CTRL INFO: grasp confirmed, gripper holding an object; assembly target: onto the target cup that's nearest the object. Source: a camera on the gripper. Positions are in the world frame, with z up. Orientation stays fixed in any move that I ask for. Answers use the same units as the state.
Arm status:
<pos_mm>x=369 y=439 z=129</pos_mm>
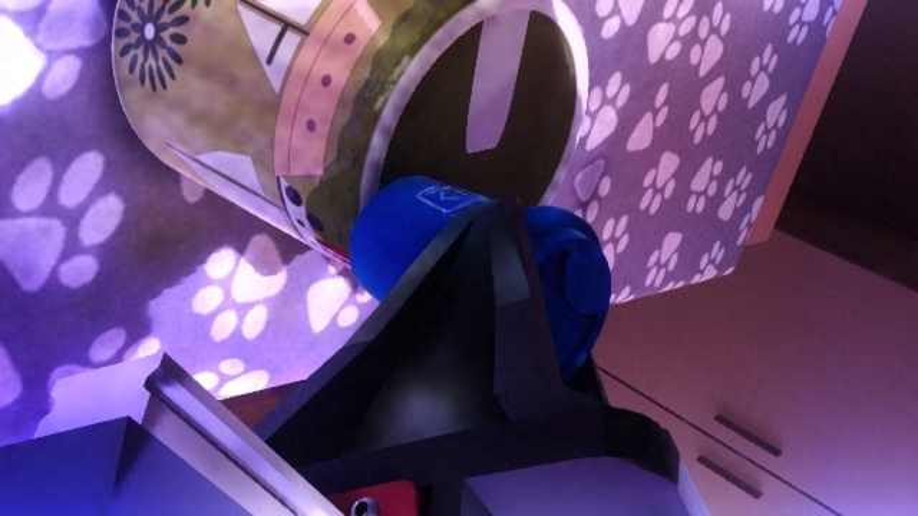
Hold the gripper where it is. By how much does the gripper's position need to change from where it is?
x=0 y=0 z=0
